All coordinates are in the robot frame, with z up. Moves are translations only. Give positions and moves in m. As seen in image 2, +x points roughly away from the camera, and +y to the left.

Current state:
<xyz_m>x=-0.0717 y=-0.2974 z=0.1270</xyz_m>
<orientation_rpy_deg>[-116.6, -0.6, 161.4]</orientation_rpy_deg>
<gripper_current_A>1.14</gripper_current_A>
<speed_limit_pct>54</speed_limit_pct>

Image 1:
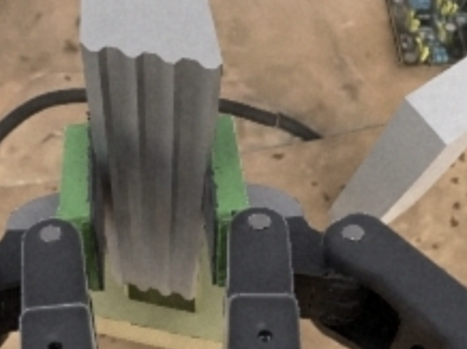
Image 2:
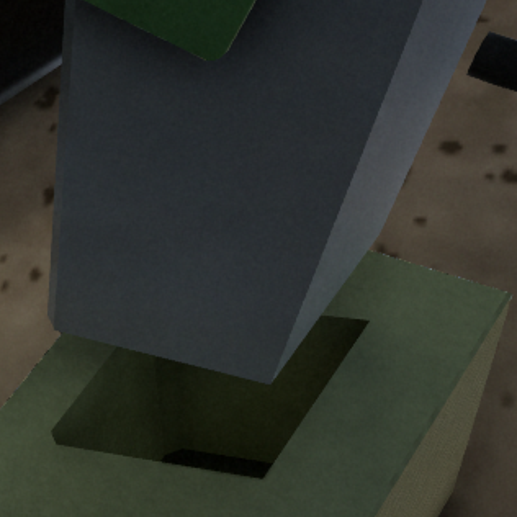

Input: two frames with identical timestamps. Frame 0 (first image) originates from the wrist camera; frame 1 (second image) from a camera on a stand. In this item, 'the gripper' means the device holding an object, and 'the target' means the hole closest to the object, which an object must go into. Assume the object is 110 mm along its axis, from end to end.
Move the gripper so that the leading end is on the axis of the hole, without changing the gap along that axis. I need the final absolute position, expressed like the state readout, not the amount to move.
x=-0.0750 y=-0.2958 z=0.1270
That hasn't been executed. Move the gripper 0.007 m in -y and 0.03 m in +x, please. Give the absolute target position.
x=-0.0417 y=-0.3044 z=0.1270
